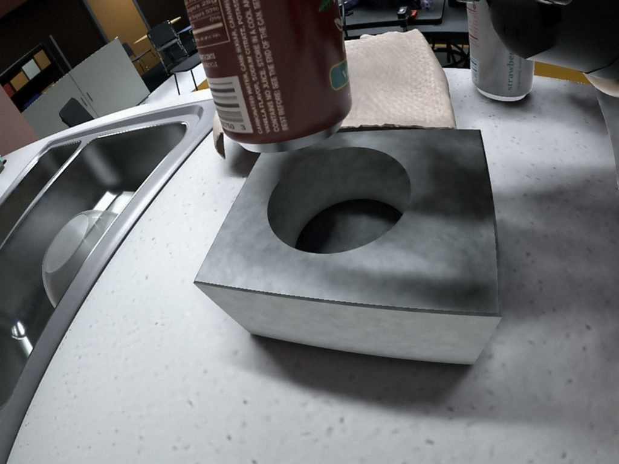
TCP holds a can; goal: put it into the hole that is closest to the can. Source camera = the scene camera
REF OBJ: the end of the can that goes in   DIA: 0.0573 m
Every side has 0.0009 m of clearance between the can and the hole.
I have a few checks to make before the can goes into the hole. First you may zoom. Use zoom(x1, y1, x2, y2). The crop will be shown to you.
zoom(150, 0, 520, 370)
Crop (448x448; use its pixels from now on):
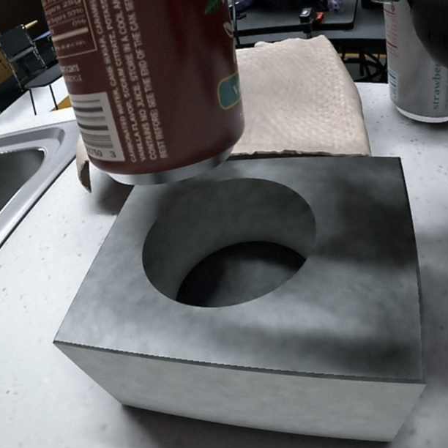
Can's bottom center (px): (170, 156)
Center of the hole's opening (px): (225, 232)
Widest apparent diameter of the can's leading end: 128 px
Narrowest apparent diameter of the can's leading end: 48 px
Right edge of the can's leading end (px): (232, 143)
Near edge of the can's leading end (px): (179, 182)
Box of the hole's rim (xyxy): [142, 178, 315, 307]
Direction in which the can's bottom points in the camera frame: [0.17, 0.74, 0.65]
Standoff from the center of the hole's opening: 1.58 cm
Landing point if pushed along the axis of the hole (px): (183, 188)
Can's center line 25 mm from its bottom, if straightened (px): (146, 97)
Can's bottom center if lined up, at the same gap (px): (213, 196)
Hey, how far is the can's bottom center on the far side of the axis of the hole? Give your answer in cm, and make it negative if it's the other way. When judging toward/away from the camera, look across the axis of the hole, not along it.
+3.26
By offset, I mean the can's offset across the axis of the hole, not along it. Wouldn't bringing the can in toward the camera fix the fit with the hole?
Yes
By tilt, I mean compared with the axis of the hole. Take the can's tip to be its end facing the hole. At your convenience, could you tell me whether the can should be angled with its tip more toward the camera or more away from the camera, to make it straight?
Away
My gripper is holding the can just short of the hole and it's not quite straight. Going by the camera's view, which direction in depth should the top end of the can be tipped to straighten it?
Toward the camera
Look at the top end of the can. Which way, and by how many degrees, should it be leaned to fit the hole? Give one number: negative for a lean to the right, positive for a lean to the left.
+8°
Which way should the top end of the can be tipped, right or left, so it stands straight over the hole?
It should be tipped left.
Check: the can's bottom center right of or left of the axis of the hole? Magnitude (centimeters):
0.88 cm left
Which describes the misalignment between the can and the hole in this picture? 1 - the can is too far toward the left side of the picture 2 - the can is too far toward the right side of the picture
1
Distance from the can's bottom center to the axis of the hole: 3.38 cm
